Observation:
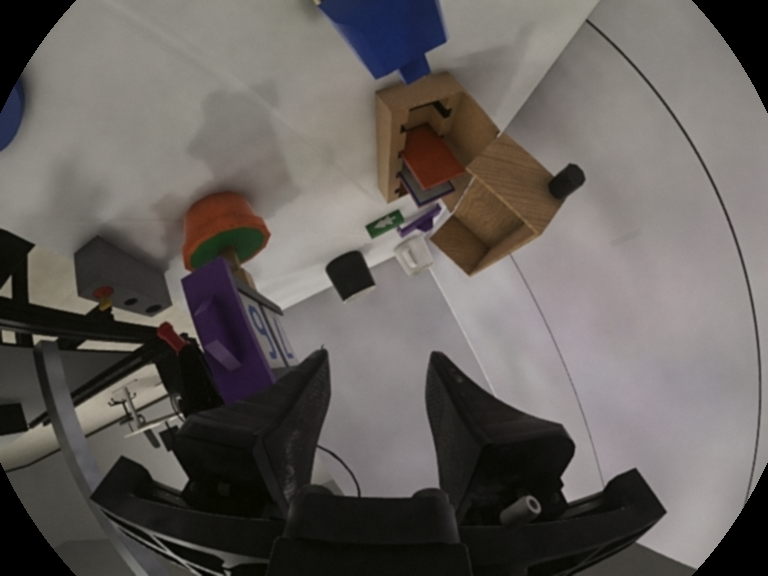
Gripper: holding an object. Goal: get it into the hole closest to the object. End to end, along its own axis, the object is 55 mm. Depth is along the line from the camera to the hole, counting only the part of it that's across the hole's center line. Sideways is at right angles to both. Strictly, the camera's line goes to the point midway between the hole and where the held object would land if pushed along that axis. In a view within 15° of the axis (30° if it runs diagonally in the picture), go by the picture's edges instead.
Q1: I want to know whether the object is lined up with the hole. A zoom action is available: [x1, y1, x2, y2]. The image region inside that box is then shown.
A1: [120, 280, 220, 380]
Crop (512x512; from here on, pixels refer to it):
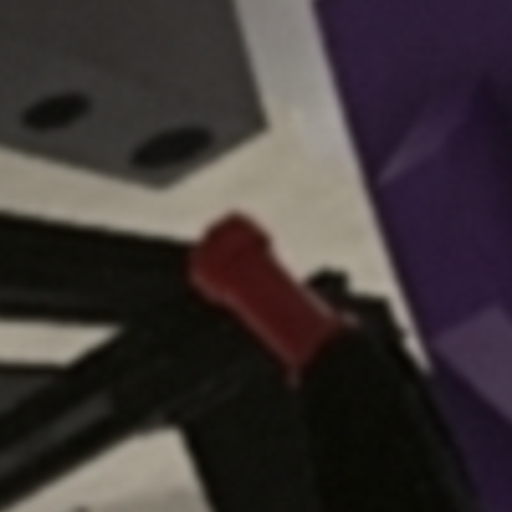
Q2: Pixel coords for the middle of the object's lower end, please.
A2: x=219, y=243
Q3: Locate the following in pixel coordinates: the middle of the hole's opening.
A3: x=172, y=148
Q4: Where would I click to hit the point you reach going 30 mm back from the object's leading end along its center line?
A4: x=301, y=329
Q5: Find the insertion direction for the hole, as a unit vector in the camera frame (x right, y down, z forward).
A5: [-0.46, -0.88, 0.11]
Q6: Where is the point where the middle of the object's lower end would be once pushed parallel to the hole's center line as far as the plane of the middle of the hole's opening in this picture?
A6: x=189, y=146
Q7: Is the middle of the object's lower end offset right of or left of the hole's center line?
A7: Right
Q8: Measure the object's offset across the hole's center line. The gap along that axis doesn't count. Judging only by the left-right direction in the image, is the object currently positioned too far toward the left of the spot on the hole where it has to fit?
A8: No
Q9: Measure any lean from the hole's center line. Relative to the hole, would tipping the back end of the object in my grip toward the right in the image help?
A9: No
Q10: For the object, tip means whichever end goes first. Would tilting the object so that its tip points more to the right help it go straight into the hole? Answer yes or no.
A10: yes
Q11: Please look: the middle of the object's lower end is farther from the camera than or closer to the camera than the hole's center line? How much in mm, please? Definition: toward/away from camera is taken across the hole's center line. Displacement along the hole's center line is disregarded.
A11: Hard to tell from this view: somewhere between 7.0 mm closer and 7.0 mm farther. A closer look or another angle would help.
